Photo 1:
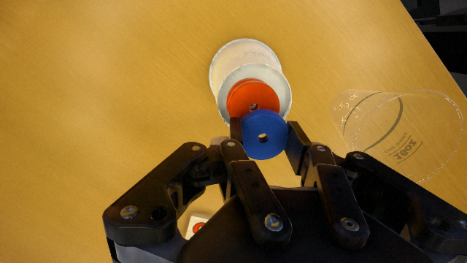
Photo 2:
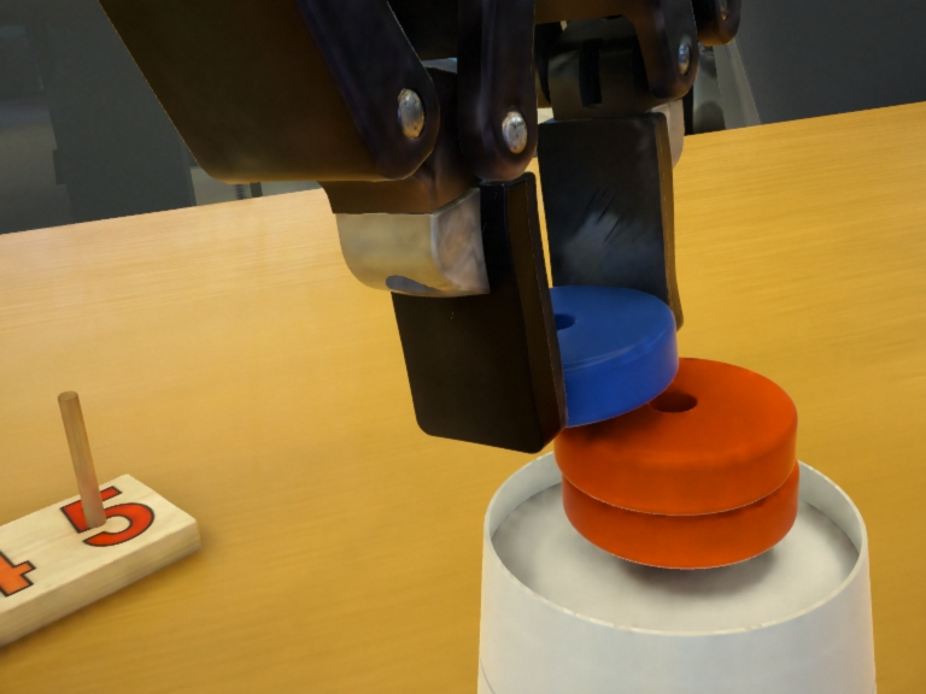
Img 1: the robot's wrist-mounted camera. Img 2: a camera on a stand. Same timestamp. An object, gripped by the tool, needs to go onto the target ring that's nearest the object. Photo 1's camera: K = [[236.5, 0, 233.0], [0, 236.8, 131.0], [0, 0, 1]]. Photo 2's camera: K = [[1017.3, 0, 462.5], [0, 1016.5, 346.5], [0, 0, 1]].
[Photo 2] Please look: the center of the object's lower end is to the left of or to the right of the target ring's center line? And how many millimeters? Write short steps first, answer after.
Leading end at [559, 380], target ring at [672, 400]
Gap along the axis ≈ 3.1 mm
Pushed straight on, it lands at [560, 397]
Its miss has a component of 111.8 px left
Scale that way ≈ 6.41 px/mm
Offset = 111.8 / 6.41 = 17.4 mm
Final answer: left, 17.4 mm
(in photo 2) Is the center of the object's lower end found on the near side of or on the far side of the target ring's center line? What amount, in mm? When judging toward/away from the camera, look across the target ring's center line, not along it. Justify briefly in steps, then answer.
Photo 2: leading end at [559, 380], target ring at [672, 400]
Photo 1: leading end at [261, 132], target ring at [254, 108]
Let g be the gap along the axis, d the offset away from photo 2's camera, and s the offset to the right in photo 2
s ≈ -17.4 mm
In photo 2 it looks 3.0 mm out along the axis: 0.9 g + 0.44 d + 0.03 s = 3.0
In photo 1 it looks -0.7 mm across the axis (right is positive): -1.0 d - 0.05 s = -0.7
Solving: g = 3.1 mm, d = 1.6 mm
Final answer: far side, 1.6 mm
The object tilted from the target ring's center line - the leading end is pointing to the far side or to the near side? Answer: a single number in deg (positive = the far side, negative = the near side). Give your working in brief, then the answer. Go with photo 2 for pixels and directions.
Leading end at [559, 380]
10 mm back along its center line: [551, 321]
If it were straight, that would be at [556, 321]
The difference has a component of 0.5 px to the far side
At about 2.4 px/mm, that's 0.5 / 2.4 = 0.2 mm
Its tail end leans asin(0.2 / 10) = 1° that way, so its leading end points to the near side
Final answer: -1
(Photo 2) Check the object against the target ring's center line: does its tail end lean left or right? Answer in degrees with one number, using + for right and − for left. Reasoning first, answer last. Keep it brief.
Leading end at [559, 380]
10 mm back along its center line: [551, 321]
If it were straight, that would be at [556, 321]
The difference has a component of 5.4 px left
At about 6.47 px/mm, that's 5.4 / 6.47 = 0.8 mm
Its tail end leans asin(0.8 / 10) = 5° that way, so its leading end points right
Final answer: -5
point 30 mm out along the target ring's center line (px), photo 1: [259, 123]
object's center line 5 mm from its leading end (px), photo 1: [262, 135]
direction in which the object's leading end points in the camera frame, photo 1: [-0.03, -0.45, 0.89]
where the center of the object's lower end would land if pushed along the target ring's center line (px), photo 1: [260, 130]
